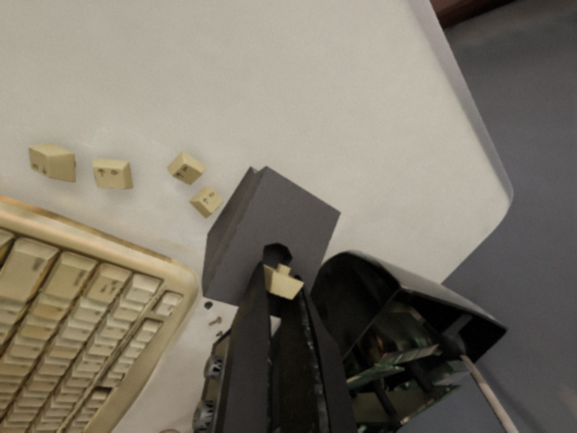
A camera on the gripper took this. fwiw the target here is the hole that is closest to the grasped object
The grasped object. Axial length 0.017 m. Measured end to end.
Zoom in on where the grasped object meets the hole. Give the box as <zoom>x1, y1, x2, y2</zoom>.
<zoom>220, 240, 330, 350</zoom>
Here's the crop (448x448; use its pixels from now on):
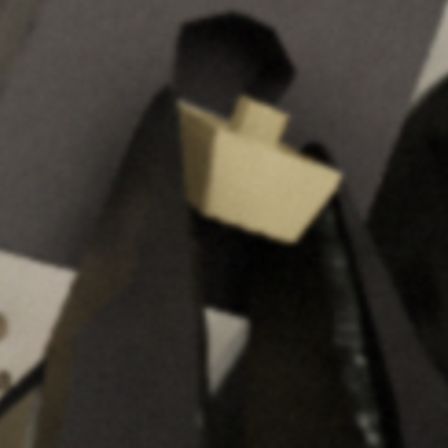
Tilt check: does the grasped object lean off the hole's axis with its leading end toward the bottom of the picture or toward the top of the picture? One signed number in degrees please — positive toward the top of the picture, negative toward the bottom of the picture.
-1
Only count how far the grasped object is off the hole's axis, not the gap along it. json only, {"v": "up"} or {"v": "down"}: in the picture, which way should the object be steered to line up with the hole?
{"v": "up"}
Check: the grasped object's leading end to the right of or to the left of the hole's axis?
Left
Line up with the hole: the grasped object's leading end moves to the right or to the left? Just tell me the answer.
Right
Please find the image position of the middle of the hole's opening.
(233, 68)
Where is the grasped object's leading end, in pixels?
(217, 138)
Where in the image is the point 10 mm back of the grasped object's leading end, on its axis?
(249, 159)
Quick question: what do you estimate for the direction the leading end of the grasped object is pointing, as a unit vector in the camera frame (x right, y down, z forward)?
[-0.44, 0.01, 0.90]
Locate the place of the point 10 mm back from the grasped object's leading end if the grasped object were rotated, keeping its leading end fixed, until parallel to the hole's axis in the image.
(248, 161)
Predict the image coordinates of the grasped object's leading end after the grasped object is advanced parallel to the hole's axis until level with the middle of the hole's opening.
(209, 132)
